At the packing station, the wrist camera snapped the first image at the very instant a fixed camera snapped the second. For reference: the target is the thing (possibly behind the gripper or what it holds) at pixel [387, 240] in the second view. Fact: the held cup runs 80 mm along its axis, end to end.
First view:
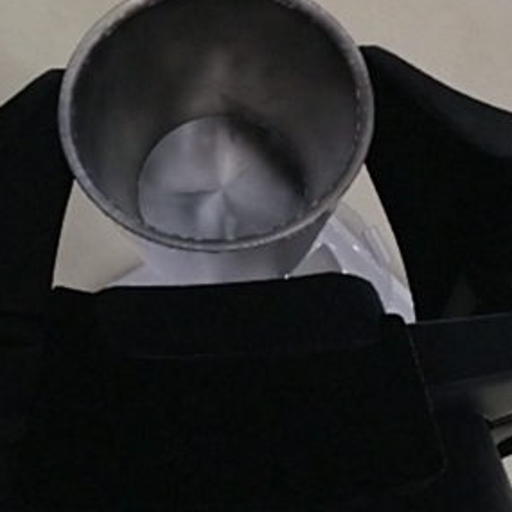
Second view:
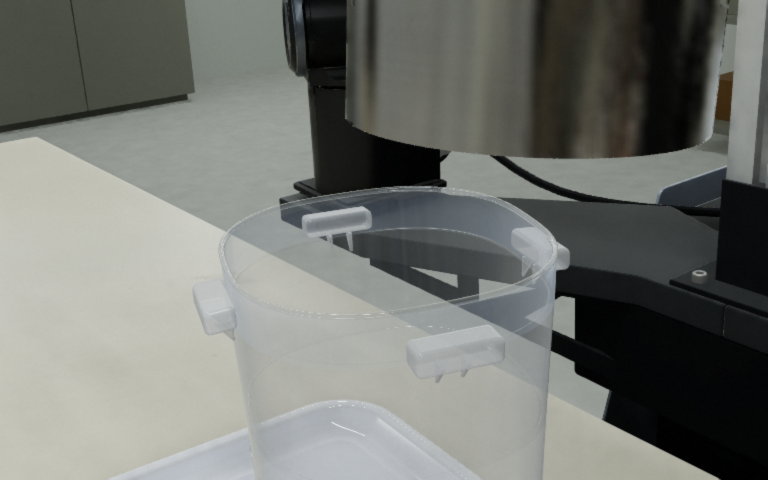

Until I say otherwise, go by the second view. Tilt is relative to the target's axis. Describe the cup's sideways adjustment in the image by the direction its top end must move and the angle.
Left, 3°
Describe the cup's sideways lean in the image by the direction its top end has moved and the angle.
Right, 3°
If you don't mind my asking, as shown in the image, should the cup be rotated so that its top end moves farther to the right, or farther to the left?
Its top end should move 3° farther to the left.
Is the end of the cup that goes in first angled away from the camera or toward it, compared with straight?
toward
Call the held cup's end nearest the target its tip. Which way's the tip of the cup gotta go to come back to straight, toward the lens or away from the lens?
Away
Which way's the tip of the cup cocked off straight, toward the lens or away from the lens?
Toward
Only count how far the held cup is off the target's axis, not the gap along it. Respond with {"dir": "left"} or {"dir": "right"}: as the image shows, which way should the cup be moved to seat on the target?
{"dir": "left"}
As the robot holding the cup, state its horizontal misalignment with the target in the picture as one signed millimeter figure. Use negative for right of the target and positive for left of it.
-29.0 mm
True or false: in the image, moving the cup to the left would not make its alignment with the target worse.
True
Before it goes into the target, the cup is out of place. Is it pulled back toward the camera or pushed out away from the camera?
Pulled back
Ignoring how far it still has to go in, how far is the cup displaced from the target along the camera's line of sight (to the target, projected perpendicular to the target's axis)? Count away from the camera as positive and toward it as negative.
-22.0 mm
